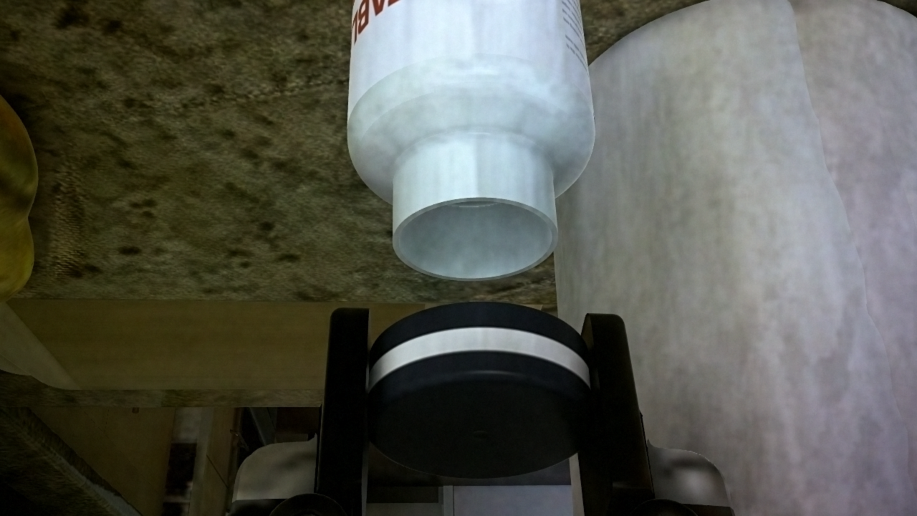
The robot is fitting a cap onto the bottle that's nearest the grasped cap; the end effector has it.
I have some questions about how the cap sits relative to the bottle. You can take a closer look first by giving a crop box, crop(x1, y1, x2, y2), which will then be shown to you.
crop(350, 146, 720, 516)
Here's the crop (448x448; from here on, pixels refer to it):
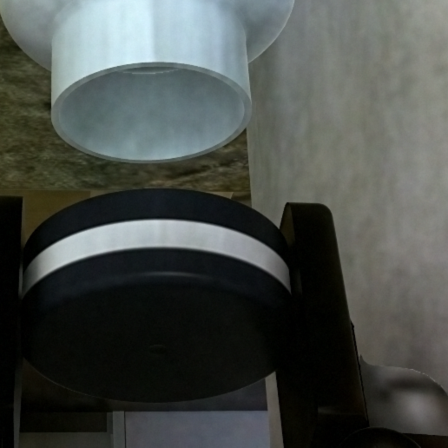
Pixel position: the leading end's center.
(155, 261)
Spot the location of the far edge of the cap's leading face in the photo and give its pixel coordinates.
(157, 323)
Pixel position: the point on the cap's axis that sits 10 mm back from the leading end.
(156, 321)
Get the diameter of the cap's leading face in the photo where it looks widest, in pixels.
267 px
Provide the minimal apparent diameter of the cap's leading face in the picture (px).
137 px
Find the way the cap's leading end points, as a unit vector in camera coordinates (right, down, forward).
[0.00, -0.79, 0.61]
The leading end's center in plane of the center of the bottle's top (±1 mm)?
no
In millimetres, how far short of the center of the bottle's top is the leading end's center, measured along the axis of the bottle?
23.1 mm
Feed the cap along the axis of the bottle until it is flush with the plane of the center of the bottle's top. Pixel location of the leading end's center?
(150, 127)
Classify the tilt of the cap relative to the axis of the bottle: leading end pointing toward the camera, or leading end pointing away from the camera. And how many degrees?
away, 8°
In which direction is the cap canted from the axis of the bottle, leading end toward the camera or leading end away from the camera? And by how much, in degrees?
away, 8°
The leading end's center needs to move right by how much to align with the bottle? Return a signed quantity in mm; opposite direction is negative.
+0.3
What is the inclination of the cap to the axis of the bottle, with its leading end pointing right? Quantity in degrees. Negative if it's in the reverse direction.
+1
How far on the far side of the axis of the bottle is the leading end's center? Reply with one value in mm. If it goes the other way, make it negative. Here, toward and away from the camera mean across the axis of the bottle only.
+3.3
